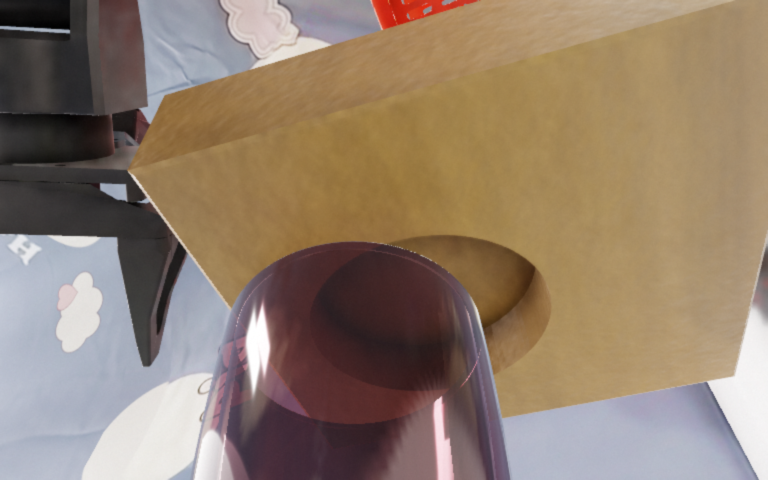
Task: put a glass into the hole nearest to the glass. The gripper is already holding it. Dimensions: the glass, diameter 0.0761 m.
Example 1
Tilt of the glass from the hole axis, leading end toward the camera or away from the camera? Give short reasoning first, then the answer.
If it were straight, the glass would be seen about 53° from end-on
It's seen about 44° from end-on
Its back end leans 53 - 44 = 9° toward the camera, so its leading end points away from the camera
Answer: Away
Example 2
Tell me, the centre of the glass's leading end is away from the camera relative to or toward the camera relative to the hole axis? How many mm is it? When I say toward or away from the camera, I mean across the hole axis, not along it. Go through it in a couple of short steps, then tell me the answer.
Leading end at (355, 346), hole at (430, 324)
Gap along the axis ≈ 11.8 mm
Pushed straight in, it lands at (355, 315)
Its miss has a component of 13.2 px toward the camera
Scale that way ≈ 2.0 px/mm
Offset = 13.2 / 2.0 = 6.6 mm
Answer: 6.6 mm toward
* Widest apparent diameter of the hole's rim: 243 px
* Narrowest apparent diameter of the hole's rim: 154 px
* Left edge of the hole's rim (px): (310, 331)
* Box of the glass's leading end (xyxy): [226, 241, 482, 428]
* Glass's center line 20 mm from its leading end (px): (354, 398)
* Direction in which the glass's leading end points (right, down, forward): [-0.03, -0.55, 0.83]
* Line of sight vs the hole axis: 51 deg
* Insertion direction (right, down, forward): [-0.04, -0.68, 0.74]
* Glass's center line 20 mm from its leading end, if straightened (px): (355, 405)
